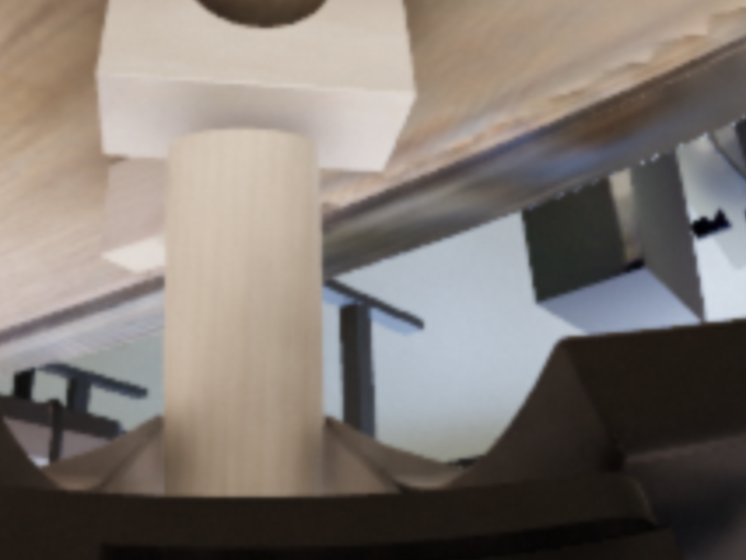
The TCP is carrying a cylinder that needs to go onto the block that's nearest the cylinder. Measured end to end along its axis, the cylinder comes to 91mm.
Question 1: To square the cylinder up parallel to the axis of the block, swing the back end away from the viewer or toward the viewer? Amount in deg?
17° toward
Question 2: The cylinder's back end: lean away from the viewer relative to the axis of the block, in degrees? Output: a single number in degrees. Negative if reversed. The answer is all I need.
17
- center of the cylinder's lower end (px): (243, 150)
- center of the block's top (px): (251, 128)
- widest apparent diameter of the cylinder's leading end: 151 px
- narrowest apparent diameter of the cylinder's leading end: 40 px
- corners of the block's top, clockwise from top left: (93, 73), (418, 96), (383, 173), (102, 156)
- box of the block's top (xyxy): [93, 73, 418, 173]
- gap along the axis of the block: 5.2 mm
